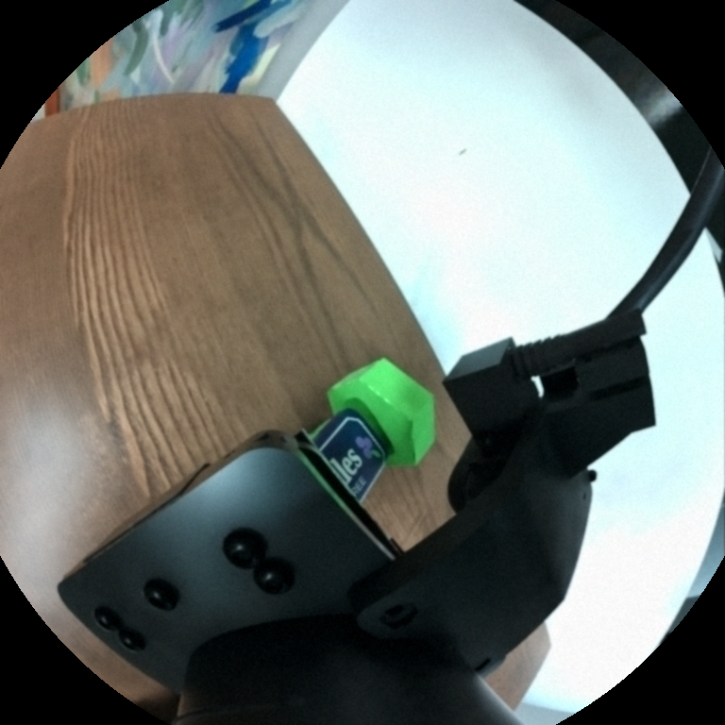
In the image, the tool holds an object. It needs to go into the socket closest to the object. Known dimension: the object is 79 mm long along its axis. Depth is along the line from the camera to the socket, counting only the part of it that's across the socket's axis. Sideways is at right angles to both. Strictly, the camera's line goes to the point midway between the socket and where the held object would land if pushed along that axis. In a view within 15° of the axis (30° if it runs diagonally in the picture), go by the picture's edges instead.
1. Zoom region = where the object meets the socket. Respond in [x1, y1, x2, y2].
[310, 360, 440, 490]
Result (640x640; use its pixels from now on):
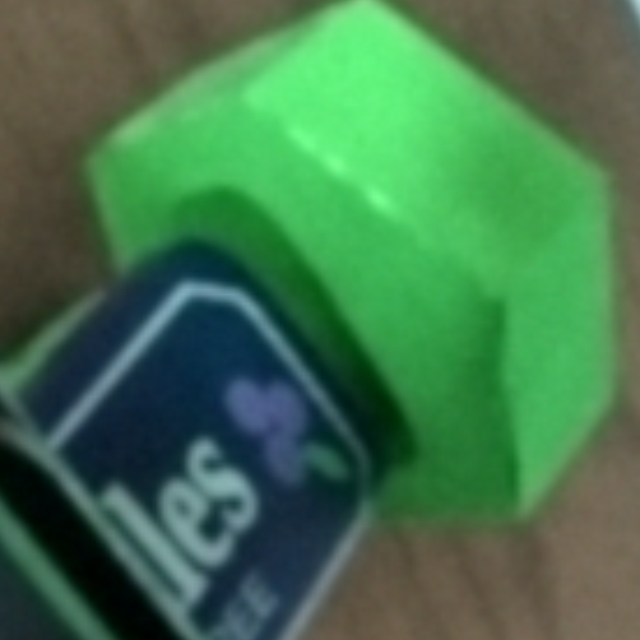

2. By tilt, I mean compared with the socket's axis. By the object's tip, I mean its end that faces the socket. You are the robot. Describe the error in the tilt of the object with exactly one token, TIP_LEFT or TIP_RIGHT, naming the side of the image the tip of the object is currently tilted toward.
TIP_LEFT

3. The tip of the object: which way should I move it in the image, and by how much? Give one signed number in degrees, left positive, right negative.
-7°

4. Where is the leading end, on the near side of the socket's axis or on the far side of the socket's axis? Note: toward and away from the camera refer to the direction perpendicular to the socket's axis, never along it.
Far side

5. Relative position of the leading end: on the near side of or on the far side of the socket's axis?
Far side

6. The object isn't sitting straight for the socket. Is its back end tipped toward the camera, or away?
Toward

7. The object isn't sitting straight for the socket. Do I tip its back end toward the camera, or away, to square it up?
Away
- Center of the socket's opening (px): x=292, y=336
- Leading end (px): x=263, y=373
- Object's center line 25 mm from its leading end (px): x=155, y=515
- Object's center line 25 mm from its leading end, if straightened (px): x=124, y=506
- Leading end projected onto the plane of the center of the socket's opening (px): x=280, y=356
